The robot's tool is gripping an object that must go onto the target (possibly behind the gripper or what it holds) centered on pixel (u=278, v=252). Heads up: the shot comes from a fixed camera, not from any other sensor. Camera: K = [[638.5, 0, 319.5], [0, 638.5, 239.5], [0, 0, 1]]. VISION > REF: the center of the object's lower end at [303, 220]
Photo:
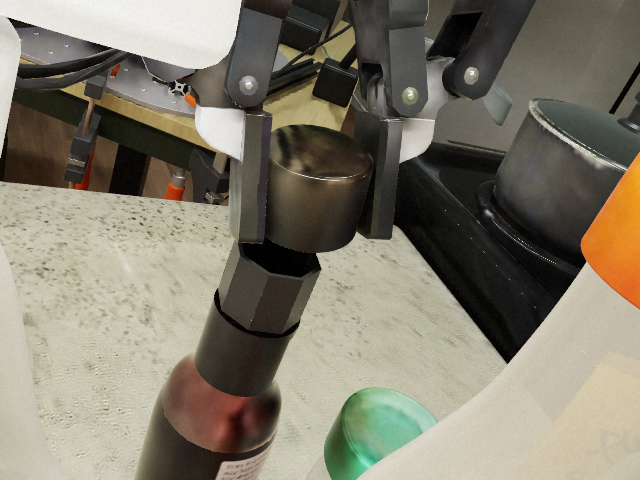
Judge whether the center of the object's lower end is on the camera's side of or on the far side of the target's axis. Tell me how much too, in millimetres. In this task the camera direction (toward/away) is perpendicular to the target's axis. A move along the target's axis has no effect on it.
Far side, 6 mm
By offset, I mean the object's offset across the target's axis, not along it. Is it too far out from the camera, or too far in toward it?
Too far out from the camera, 6 mm.
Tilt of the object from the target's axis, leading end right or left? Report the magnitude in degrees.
Right, 8°
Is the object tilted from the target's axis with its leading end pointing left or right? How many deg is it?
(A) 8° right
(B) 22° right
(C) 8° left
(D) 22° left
A
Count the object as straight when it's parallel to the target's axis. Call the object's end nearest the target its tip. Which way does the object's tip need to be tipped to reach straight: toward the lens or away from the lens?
Toward the lens, by 6°.
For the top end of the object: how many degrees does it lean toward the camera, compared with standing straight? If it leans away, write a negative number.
+6°
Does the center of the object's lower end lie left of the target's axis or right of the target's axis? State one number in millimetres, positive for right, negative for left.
4
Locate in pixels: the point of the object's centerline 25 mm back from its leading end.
[319, 150]
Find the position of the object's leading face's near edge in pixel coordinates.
[293, 250]
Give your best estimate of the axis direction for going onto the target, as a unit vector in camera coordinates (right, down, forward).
[-0.34, 0.81, 0.48]
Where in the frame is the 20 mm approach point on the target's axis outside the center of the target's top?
[299, 198]
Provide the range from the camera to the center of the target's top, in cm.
20.2 cm
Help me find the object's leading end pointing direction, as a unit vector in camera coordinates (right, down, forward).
[-0.19, 0.80, 0.57]
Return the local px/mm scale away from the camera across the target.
1.6
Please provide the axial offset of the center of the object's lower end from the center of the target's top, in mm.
11 mm
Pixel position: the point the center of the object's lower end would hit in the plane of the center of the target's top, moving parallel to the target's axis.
[292, 248]
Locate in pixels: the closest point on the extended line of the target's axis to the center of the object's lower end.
[289, 223]
